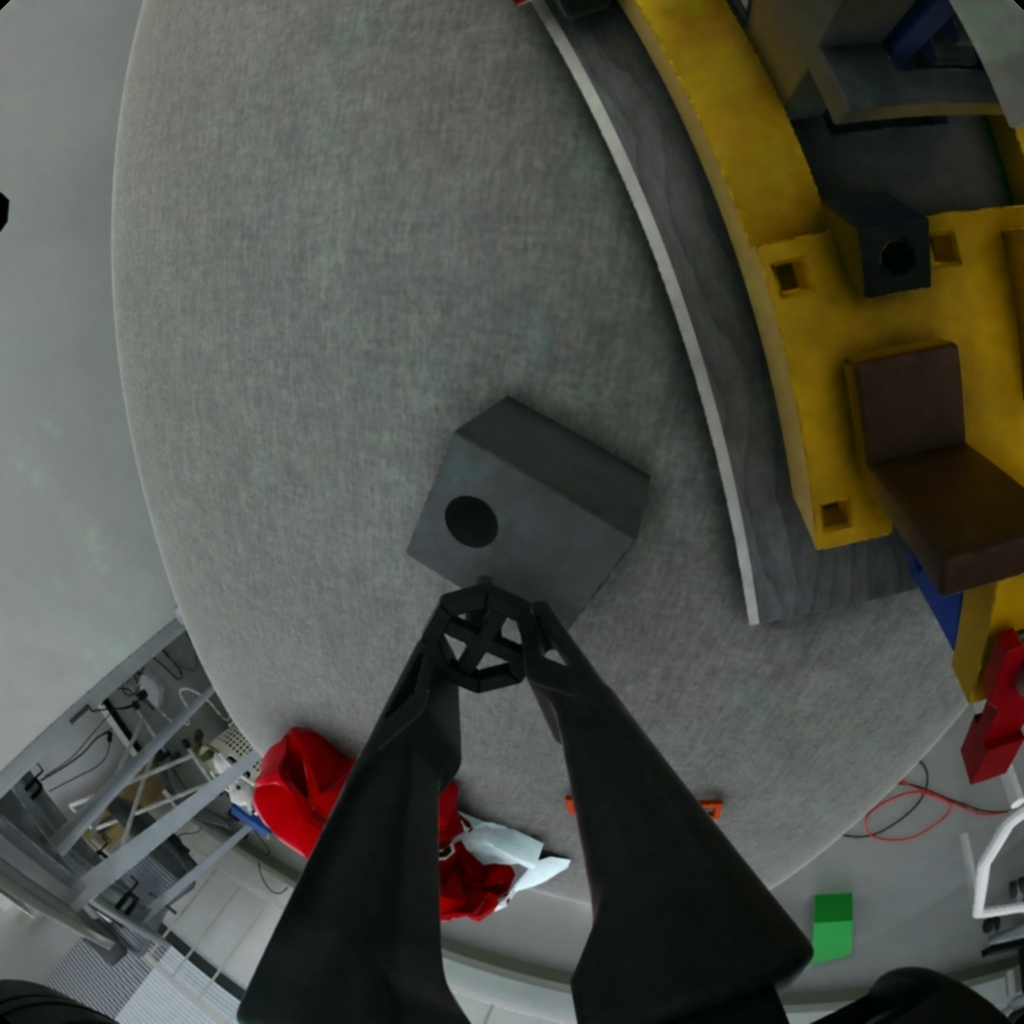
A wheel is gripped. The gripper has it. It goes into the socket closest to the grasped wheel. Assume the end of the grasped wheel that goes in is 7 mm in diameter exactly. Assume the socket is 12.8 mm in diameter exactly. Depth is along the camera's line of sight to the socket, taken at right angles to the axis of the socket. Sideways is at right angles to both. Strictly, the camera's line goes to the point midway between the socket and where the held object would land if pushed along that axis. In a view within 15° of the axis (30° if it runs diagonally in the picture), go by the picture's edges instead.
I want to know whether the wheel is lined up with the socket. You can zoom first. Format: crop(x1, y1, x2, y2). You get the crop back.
crop(300, 410, 570, 680)
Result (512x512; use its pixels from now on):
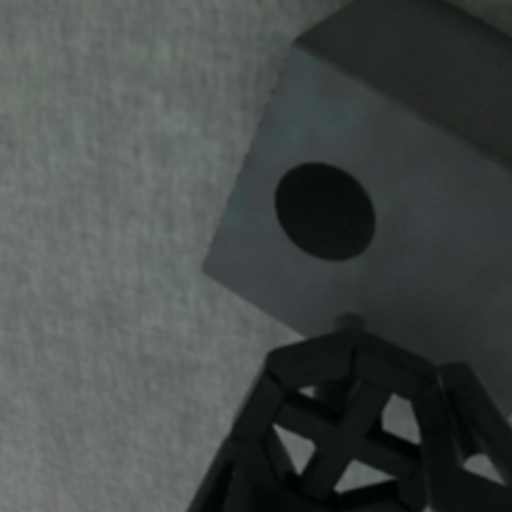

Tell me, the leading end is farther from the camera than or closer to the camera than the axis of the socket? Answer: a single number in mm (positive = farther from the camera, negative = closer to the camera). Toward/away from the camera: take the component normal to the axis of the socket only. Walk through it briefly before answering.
Leading end at (349, 321), socket at (324, 213)
Gap along the axis ≈ 3.3 mm
Pushed straight in, it lands at (359, 307)
Its miss has a component of 52.4 px farther from the camera
Scale that way ≈ 6.63 px/mm
Offset = 52.4 / 6.63 = 7.9 mm
Answer: +7.9

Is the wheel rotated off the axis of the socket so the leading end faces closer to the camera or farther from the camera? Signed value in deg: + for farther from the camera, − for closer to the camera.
+20

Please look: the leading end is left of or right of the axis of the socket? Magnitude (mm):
10.2 mm right
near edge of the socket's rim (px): (351, 175)
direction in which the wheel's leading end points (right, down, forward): [-0.04, -0.29, 0.95]
